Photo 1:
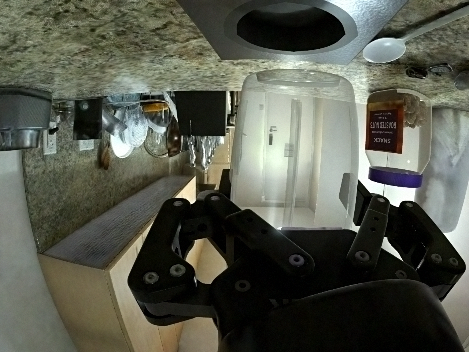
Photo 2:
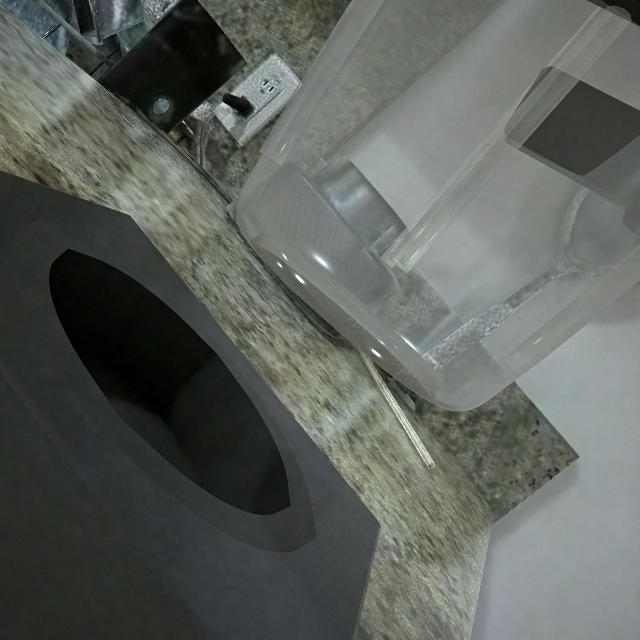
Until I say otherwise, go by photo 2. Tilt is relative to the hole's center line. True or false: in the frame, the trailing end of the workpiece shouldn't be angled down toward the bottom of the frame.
False
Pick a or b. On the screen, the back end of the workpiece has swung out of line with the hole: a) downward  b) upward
b
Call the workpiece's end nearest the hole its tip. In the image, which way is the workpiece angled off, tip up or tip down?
Tip down
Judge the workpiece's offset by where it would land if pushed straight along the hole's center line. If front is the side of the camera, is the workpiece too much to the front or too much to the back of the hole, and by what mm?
Too much to the front, 5 mm.
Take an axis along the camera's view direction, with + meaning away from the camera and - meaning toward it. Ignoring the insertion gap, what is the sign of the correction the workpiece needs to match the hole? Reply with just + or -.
+
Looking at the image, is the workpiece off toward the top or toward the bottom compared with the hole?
It's off toward the bottom of the image.
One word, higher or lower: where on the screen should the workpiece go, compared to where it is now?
higher
